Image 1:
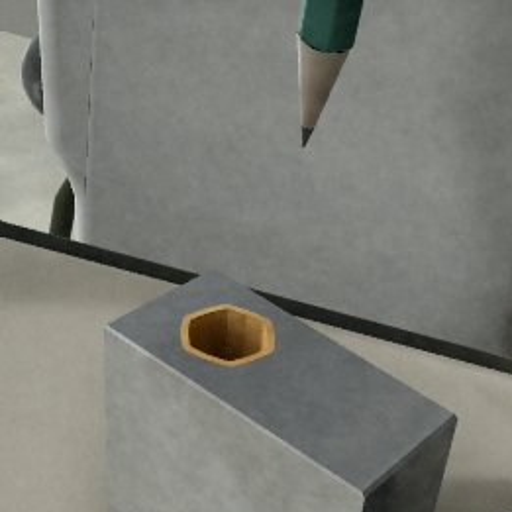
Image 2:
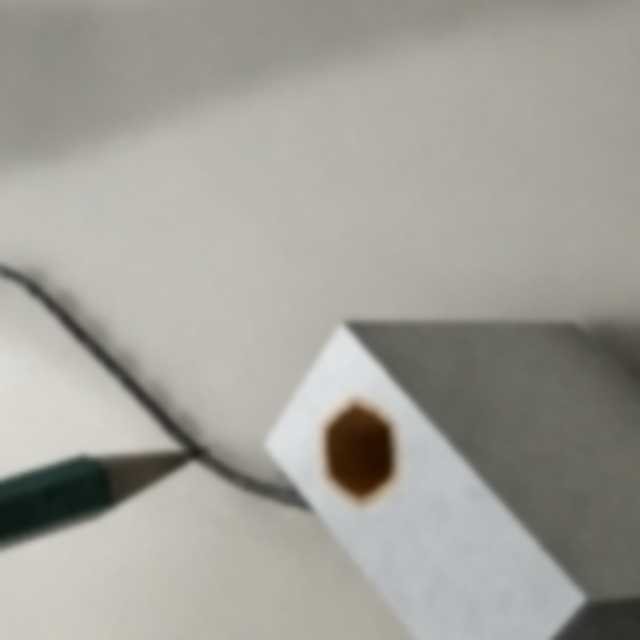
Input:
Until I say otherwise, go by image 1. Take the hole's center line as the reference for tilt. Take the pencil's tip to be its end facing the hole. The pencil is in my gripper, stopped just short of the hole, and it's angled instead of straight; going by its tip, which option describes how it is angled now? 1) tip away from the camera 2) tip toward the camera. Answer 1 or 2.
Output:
1
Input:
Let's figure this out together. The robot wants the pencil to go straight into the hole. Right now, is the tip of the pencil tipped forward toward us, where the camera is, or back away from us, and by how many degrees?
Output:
Back away from us, 10.9 degrees.
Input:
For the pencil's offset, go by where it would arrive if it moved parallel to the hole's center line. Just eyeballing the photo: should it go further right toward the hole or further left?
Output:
It should go further left.
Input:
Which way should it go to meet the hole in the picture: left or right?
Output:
Left
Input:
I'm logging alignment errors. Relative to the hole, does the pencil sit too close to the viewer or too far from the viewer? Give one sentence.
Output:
It sits too far from the viewer.
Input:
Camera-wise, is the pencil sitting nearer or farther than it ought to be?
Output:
farther
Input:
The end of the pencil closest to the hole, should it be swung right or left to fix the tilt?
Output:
It should be swung right.
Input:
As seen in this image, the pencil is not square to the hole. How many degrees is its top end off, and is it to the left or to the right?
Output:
3.3 degrees, to the right
